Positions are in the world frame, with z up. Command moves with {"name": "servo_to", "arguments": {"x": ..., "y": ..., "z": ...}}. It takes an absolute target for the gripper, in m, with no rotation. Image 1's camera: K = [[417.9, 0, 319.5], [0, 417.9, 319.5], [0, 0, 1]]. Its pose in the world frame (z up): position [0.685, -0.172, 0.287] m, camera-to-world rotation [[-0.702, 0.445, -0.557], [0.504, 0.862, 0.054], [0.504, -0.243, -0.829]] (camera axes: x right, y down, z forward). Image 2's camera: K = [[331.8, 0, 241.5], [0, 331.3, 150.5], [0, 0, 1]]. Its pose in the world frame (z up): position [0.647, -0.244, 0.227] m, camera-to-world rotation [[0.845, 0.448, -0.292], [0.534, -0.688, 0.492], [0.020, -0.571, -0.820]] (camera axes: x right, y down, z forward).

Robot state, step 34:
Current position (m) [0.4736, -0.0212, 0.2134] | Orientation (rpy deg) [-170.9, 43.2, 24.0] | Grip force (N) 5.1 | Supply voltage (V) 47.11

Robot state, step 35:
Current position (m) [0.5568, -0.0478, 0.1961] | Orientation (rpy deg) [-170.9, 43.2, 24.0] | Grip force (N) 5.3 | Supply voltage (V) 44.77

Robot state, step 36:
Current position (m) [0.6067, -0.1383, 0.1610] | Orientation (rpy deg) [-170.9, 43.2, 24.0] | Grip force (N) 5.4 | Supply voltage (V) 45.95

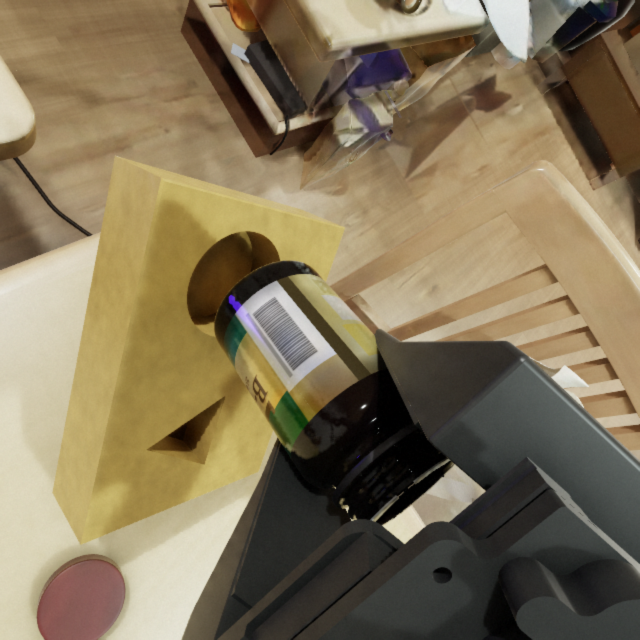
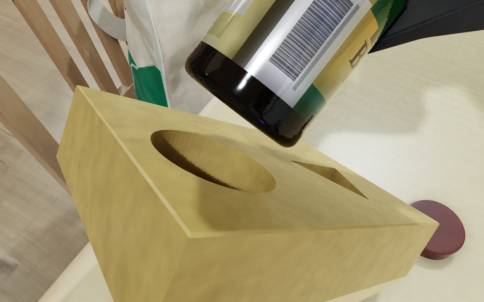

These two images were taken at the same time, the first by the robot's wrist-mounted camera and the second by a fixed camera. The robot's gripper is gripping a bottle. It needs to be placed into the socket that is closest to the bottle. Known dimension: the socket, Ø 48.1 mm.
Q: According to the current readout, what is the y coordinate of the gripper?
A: -0.1383
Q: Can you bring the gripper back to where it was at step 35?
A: {"name": "servo_to", "arguments": {"x": 0.5568, "y": -0.0478, "z": 0.1961}}
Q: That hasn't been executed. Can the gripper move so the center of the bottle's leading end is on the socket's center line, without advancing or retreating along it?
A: {"name": "servo_to", "arguments": {"x": 0.6067, "y": -0.1386, "z": 0.1613}}
